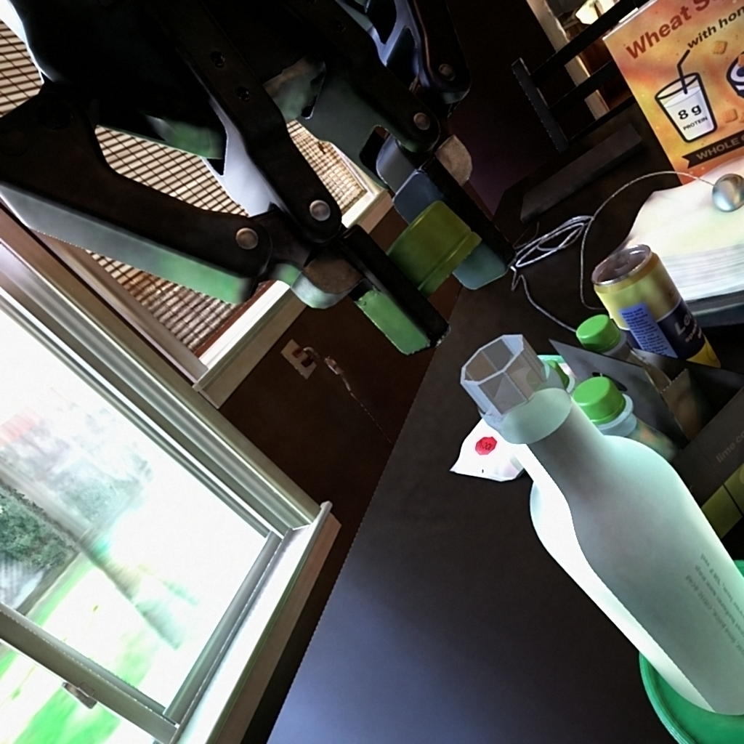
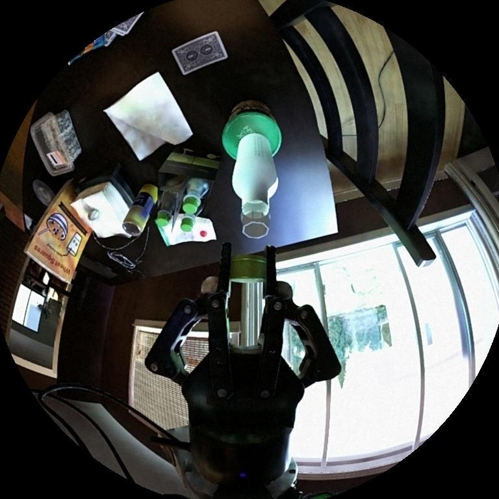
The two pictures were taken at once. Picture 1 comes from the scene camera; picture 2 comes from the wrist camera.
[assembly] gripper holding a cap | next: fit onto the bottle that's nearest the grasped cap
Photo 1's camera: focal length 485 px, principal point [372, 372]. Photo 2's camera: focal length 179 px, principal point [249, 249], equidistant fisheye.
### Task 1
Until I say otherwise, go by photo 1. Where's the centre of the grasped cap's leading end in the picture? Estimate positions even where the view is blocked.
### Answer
[446, 277]

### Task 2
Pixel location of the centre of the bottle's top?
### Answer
[490, 359]

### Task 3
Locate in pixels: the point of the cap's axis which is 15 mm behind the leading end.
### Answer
[407, 240]

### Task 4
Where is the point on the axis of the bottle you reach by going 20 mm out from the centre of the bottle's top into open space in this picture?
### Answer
[450, 307]

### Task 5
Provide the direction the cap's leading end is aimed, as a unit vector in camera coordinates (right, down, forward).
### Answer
[0.73, 0.68, 0.04]

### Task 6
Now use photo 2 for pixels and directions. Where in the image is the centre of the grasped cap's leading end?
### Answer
[248, 259]

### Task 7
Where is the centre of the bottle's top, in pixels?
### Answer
[255, 230]

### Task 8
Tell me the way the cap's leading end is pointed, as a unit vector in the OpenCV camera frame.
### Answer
[0.03, -0.96, 0.28]

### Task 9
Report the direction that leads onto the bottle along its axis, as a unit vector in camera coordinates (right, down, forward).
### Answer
[0.02, -0.84, 0.54]

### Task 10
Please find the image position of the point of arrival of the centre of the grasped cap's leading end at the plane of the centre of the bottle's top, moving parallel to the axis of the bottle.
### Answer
[249, 230]

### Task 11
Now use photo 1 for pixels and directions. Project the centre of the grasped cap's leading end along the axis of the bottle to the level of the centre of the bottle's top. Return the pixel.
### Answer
[499, 346]

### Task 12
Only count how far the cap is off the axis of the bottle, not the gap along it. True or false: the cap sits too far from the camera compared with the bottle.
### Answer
True

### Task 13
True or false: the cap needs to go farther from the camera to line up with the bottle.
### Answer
False

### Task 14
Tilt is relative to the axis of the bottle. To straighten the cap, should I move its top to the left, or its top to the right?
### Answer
Top to the right

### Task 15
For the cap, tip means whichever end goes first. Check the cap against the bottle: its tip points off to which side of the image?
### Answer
Right

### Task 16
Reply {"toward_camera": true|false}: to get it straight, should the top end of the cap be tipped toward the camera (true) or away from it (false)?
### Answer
{"toward_camera": true}

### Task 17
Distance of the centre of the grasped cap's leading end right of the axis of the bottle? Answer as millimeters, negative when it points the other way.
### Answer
+4.1

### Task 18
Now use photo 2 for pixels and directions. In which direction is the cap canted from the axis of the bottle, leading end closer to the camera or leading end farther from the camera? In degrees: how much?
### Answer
Closer, 16.3°

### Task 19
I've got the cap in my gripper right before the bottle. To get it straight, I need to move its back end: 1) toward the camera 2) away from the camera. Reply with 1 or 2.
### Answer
1
